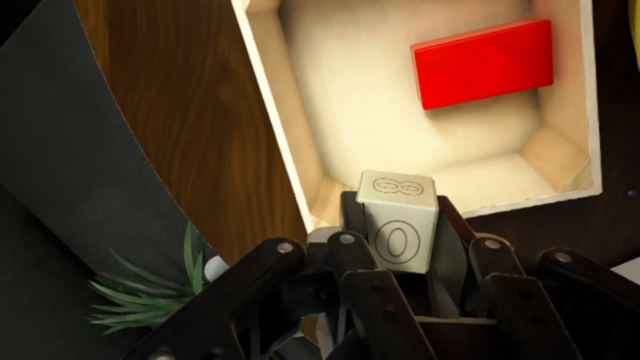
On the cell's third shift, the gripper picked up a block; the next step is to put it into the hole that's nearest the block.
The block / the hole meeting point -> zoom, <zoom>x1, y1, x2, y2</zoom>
<zoom>310, 140, 530, 360</zoom>
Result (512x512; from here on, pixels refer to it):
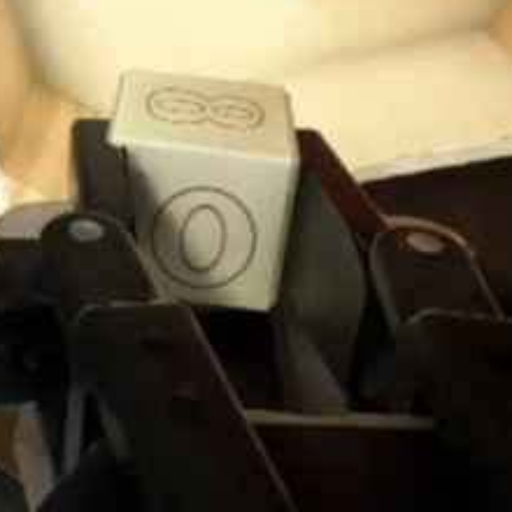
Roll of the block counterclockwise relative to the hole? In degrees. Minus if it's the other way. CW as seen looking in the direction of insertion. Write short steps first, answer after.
Across its leading end, its midline runs from (101, 243) to (270, 266)
Matched to the hole, that would run from (101, 245) to (270, 264)
So it's rolled about 3° clockwise
Answer: -3
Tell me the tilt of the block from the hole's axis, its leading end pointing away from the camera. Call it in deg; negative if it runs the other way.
4
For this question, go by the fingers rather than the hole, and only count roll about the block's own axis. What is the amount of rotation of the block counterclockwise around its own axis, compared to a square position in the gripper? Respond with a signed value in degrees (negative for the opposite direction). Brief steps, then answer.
Across its leading end, its midline runs from (101, 243) to (270, 266)
Square in the fingers, that would run from (101, 251) to (268, 258)
So it's rolled about 10° clockwise
Answer: -10
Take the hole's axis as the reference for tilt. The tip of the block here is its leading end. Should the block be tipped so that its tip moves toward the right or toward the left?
Its tip should move toward the right.
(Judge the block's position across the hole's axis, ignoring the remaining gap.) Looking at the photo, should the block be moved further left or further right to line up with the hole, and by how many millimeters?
Further left, 3.1 mm
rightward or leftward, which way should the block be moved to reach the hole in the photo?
leftward
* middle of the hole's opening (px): (186, 363)
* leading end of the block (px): (185, 255)
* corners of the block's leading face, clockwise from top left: (108, 203), (266, 224), (276, 316), (94, 290)
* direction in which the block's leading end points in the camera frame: [-0.05, 0.90, 0.43]
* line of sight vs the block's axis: 56°
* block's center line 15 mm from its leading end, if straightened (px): (173, 181)
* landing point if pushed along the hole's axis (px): (203, 362)
